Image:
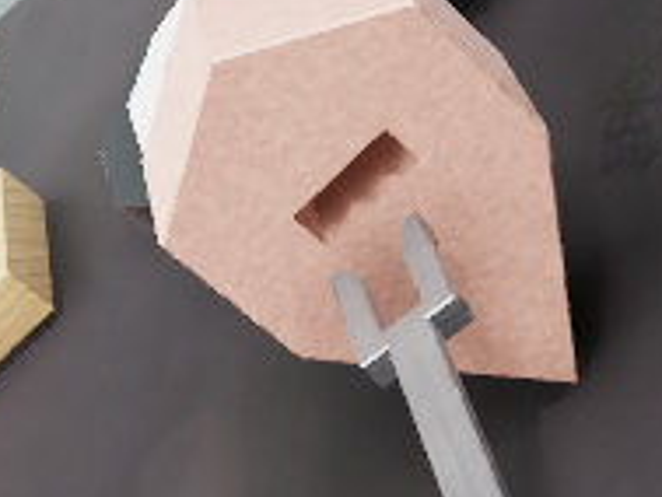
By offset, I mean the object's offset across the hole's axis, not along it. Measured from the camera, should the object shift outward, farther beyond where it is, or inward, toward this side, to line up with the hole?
Inward
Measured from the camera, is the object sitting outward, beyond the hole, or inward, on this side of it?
Outward
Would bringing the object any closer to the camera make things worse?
No
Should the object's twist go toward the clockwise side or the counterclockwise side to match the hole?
counterclockwise
